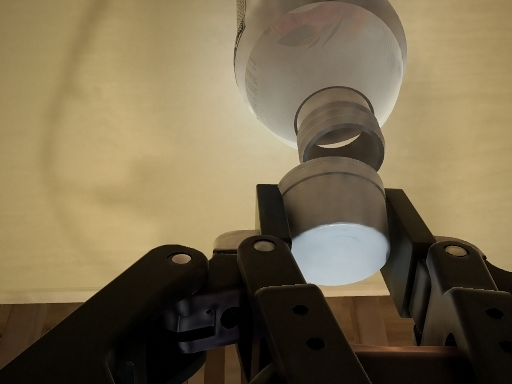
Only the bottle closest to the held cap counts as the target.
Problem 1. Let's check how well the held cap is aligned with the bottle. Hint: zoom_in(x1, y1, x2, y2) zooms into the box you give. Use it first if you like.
zoom_in(200, 60, 430, 290)
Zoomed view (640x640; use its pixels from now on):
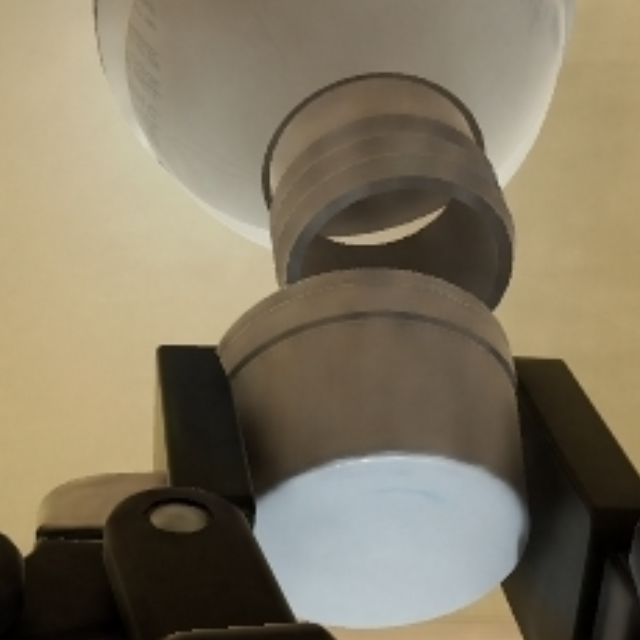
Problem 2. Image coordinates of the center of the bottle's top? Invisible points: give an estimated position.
[399, 273]
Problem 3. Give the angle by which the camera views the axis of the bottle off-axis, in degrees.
36.7 degrees
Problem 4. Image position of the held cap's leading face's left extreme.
[211, 402]
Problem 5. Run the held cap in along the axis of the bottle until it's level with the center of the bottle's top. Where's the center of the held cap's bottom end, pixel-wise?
[348, 329]
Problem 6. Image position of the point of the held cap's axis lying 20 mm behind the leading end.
[377, 523]
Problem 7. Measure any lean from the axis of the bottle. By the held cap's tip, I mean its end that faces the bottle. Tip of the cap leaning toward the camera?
Yes
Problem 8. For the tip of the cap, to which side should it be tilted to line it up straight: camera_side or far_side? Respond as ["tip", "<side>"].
["tip", "far_side"]
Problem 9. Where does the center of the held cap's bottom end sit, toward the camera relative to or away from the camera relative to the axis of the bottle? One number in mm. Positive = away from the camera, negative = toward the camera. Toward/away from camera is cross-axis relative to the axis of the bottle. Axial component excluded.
6.1
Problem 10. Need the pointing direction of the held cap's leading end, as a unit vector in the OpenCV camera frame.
[-0.01, -0.73, 0.68]
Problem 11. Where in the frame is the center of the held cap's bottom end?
[358, 376]
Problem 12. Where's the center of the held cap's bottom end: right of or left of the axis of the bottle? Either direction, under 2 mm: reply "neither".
left
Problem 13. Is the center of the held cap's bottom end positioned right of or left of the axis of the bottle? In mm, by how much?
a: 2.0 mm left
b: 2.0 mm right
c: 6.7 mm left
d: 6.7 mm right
c
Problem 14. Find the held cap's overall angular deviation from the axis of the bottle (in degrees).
8.0 degrees
